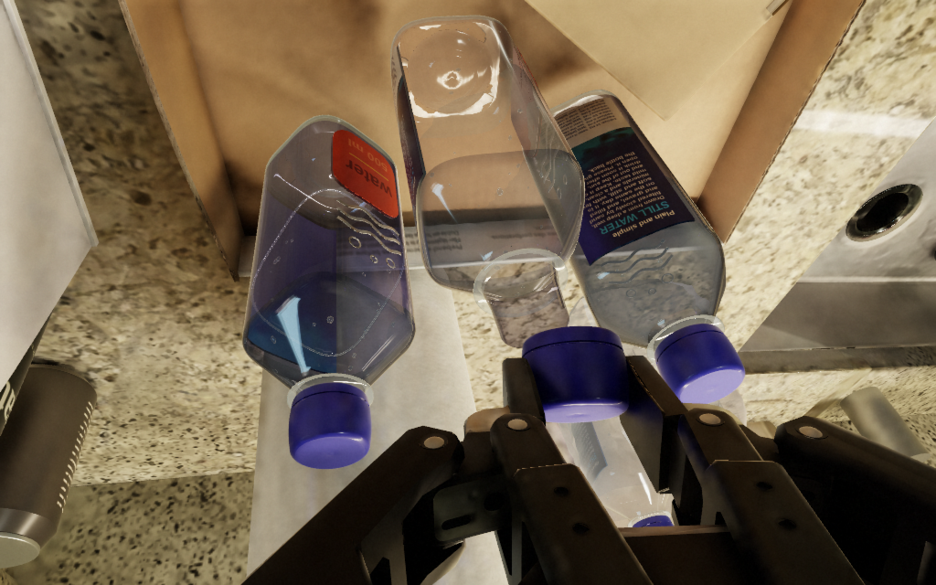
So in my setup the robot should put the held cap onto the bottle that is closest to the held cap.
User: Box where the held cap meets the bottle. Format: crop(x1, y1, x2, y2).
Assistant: crop(450, 240, 650, 440)
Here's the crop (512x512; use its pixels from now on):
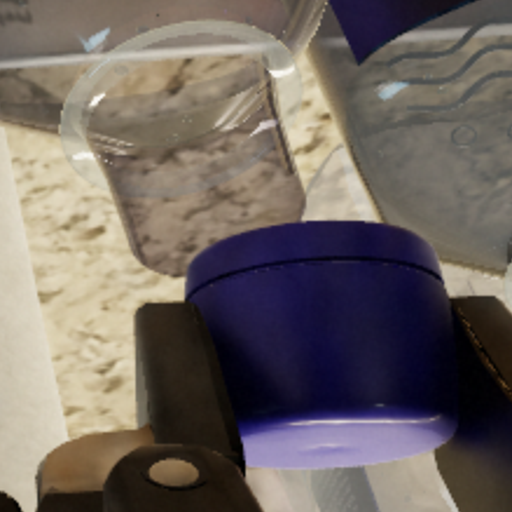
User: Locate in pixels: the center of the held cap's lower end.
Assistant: x=309, y=260
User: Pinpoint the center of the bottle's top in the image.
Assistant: x=217, y=222
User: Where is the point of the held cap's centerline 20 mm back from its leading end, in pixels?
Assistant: x=325, y=431
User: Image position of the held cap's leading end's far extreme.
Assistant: x=326, y=295
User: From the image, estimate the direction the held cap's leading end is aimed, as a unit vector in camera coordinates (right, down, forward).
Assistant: [-0.02, -0.92, 0.40]
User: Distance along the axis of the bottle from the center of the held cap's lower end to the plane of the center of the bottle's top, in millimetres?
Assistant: 11.9 mm
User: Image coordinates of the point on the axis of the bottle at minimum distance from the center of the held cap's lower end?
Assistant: x=242, y=299
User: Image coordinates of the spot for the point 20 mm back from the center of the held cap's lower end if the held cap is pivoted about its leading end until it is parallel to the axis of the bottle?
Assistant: x=364, y=406
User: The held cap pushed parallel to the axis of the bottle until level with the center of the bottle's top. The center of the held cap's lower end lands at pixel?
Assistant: x=280, y=184
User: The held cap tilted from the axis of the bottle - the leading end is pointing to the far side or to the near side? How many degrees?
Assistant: near side, 15°
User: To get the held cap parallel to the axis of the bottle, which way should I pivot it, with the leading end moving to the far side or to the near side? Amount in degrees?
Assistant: far side, 15°
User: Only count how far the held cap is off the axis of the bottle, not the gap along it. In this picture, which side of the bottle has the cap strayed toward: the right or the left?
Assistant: It has strayed toward the right.
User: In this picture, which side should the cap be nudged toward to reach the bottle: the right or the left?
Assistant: It should be nudged toward the left.
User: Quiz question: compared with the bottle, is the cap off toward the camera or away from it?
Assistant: Toward it
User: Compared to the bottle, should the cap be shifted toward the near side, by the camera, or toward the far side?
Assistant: Toward the far side, 3.2 mm.
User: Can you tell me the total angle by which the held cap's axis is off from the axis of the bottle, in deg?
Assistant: 21°
